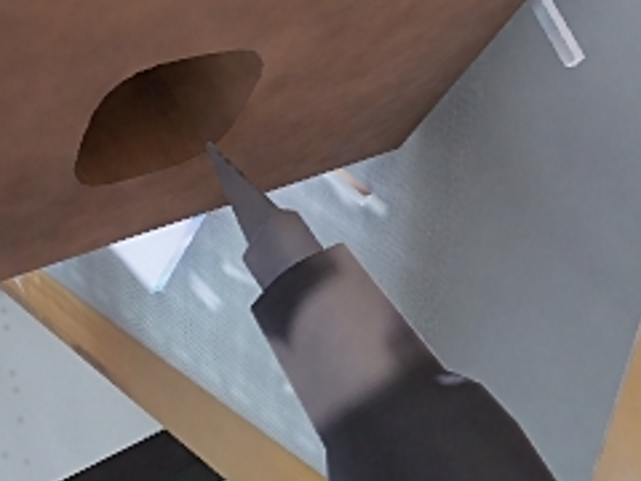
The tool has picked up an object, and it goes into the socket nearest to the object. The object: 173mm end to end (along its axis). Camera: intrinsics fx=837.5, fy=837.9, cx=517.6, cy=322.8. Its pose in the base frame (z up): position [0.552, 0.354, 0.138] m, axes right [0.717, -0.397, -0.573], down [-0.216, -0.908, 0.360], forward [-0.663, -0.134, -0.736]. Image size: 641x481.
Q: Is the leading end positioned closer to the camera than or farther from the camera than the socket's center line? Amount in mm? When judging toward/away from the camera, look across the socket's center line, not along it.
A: 6.2 mm farther
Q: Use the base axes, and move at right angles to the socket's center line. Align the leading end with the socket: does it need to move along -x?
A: No
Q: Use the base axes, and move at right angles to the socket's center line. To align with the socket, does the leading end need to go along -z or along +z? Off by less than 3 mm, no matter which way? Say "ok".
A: +z
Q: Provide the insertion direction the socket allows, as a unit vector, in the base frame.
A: [-0.23, 0.97, 0.00]
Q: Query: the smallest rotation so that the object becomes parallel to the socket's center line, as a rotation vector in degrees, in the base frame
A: [-1, 0, 1]
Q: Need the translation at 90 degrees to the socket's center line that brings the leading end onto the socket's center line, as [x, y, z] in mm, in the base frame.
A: [4.0, 0.9, 5.0]
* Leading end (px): (207, 144)
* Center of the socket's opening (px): (170, 120)
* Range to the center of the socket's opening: 8.6 cm
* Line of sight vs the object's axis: 69.7°
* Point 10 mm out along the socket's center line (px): (229, 210)
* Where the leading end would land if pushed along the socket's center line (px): (201, 135)
